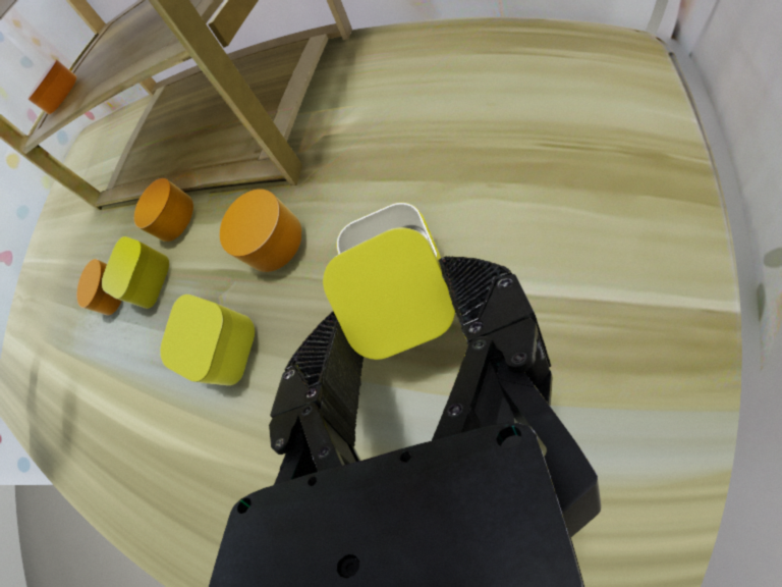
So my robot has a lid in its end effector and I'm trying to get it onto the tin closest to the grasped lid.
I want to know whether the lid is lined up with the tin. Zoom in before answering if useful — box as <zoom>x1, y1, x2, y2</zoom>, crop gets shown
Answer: <zoom>200, 100, 590, 490</zoom>
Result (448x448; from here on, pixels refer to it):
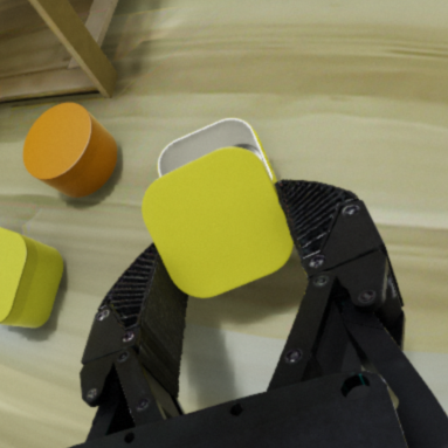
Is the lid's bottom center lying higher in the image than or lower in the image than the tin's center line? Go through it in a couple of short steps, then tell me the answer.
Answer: Bottom at (220, 221), tin at (212, 172)
Gap along the axis ≈ 15.1 mm
Pushed straight on, it lands at (228, 230)
Its miss has a component of 59.7 px down in the image
Scale that way ≈ 1.98 px/mm
Offset = 59.7 / 1.98 = 30.2 mm
Answer: lower
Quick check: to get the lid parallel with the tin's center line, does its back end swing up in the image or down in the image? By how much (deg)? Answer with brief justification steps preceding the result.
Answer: Bottom at (220, 221)
10 mm back along its center line: (215, 224)
If it were straight, that would be at (213, 214)
The difference has a component of 9.9 px down in the image
At about 2.35 px/mm, that's 9.9 / 2.35 = 4.2 mm
Its back end leans asin(4.2 / 10) = 25° that way, so its bottom points up in the image
Answer: 25° up
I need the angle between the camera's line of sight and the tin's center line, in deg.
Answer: 28
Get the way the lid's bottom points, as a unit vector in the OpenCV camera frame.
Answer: [0.17, -0.15, 0.97]
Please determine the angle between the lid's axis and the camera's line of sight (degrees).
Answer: 13
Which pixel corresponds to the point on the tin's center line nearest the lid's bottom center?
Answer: (203, 159)
